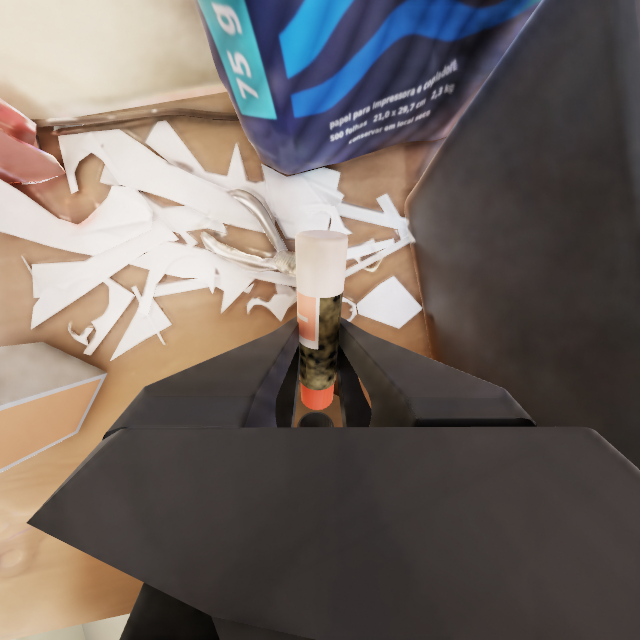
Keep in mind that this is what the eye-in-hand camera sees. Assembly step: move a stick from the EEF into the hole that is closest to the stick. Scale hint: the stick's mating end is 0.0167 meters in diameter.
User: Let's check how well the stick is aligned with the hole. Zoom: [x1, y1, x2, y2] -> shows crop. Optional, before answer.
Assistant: [230, 270, 460, 500]
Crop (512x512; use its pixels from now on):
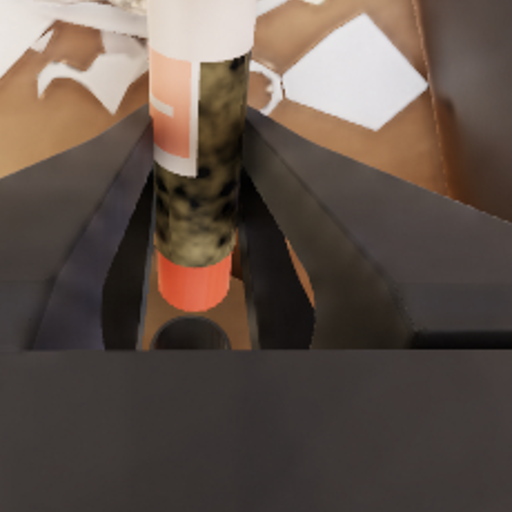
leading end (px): [193, 283]
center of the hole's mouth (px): [190, 350]
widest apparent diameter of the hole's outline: 75 px
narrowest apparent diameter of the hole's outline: 69 px
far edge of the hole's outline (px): [191, 318]
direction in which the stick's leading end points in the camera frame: [-0.03, 0.86, 0.51]
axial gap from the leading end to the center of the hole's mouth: 29.4 mm
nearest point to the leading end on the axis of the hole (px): [192, 275]
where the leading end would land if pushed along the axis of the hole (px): [191, 358]
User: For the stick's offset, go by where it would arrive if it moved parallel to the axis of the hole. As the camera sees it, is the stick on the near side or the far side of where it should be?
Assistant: the near side
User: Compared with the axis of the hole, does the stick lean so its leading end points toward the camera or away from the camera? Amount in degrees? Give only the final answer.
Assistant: 0 degrees
